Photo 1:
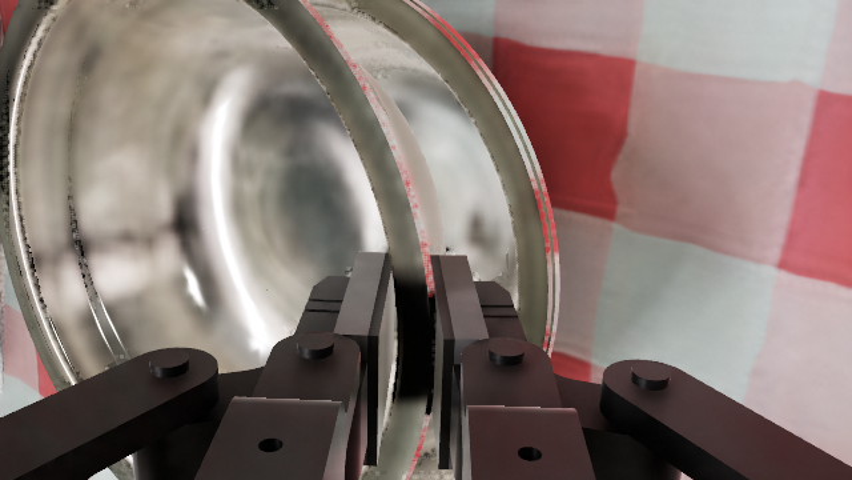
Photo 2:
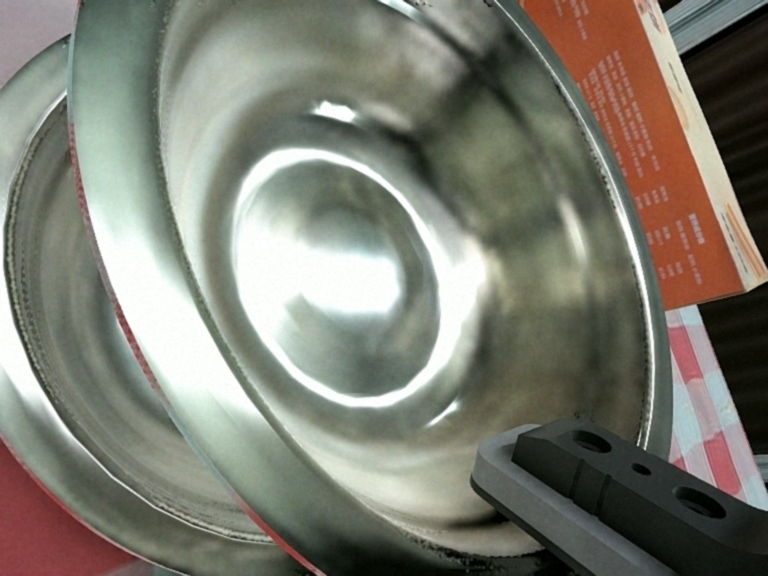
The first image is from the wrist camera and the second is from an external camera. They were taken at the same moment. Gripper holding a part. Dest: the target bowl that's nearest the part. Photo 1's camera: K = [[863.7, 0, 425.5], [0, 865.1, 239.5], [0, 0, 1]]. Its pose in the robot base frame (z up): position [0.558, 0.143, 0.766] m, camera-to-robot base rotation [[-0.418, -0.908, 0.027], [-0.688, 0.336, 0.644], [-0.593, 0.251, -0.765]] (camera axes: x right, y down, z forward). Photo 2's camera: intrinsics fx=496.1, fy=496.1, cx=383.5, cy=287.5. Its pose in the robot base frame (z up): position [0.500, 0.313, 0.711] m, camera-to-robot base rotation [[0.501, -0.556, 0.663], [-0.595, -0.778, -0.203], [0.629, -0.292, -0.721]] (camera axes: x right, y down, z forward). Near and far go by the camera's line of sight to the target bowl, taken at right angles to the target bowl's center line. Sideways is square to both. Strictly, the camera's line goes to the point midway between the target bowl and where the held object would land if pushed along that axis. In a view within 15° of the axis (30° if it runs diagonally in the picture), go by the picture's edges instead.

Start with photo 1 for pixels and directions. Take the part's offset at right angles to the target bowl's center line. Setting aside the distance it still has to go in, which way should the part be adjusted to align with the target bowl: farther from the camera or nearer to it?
Farther

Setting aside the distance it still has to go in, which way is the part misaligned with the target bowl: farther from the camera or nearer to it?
Nearer

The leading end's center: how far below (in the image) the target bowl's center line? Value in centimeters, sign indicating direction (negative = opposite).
-0.6

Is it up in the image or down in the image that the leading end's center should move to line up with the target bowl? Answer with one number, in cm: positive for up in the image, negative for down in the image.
-0.6

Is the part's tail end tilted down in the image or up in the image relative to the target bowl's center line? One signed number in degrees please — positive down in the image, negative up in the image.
0

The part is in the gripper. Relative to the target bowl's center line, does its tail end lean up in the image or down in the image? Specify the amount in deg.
0°

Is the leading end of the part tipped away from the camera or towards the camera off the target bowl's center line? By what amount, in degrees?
0°
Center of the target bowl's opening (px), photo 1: [314, 243]
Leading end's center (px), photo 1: [315, 216]
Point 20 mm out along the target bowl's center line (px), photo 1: [255, 265]
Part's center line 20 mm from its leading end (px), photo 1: [254, 236]
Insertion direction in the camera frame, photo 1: [0.59, -0.25, 0.76]
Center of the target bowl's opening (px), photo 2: [320, 266]
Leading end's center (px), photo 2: [355, 273]
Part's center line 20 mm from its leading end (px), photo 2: [409, 244]
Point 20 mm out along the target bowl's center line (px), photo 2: [371, 236]
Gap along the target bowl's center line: 0.2 cm
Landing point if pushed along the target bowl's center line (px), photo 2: [350, 275]
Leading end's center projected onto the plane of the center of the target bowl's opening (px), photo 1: [321, 214]
